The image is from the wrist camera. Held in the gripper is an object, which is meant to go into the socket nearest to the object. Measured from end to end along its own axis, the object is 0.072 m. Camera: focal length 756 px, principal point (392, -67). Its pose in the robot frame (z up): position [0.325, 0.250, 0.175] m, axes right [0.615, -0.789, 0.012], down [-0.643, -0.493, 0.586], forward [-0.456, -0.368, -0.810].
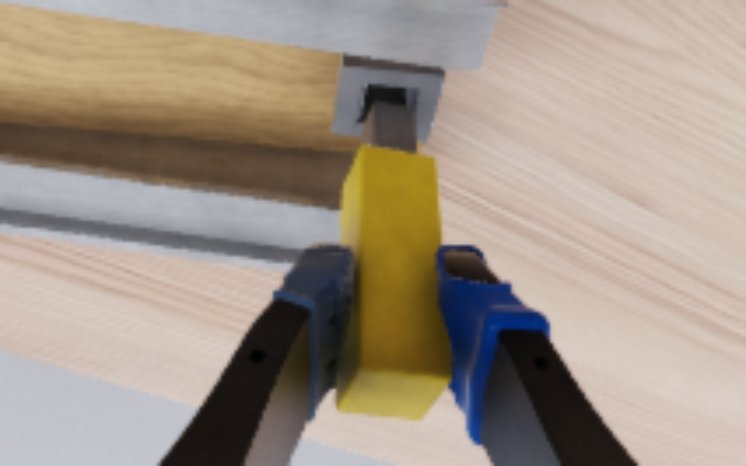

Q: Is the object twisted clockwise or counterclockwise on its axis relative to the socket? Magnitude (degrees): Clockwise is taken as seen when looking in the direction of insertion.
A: Hard to tell from this view: probably between 33° clockwise and 4° clockwise. A closer look or another angle would help.
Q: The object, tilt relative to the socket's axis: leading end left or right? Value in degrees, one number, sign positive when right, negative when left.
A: 0
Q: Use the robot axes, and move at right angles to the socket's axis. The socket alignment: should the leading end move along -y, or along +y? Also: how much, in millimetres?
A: 0.2 mm +y
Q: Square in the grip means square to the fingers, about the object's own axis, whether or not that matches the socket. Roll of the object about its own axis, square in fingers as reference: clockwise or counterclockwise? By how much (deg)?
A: Hard to tell from this view: somewhere between 36° clockwise and 7° clockwise. A closer look or another angle would help.
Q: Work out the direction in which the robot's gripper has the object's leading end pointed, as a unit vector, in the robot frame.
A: [0.00, 0.01, -1.00]
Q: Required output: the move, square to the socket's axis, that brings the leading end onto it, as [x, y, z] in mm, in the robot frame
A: [0.1, 0.2, 0.0]
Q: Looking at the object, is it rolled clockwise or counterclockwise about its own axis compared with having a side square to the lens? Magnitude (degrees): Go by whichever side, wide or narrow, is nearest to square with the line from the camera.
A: Hard to tell from this view: probably between 27° clockwise and 2° counterclockwise. I'd look again from closer, or from another side.
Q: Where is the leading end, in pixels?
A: (387, 114)
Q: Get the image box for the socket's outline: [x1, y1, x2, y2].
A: [356, 85, 418, 126]
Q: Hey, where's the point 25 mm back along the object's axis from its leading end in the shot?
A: (389, 193)
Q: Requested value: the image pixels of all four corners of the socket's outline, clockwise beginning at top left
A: (363, 85), (418, 90), (409, 126), (356, 121)
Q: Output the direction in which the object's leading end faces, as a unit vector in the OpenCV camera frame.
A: [-0.02, -0.59, 0.81]
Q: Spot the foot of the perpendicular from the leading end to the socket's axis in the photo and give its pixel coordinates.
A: (387, 114)
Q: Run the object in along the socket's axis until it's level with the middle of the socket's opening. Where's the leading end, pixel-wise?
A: (387, 106)
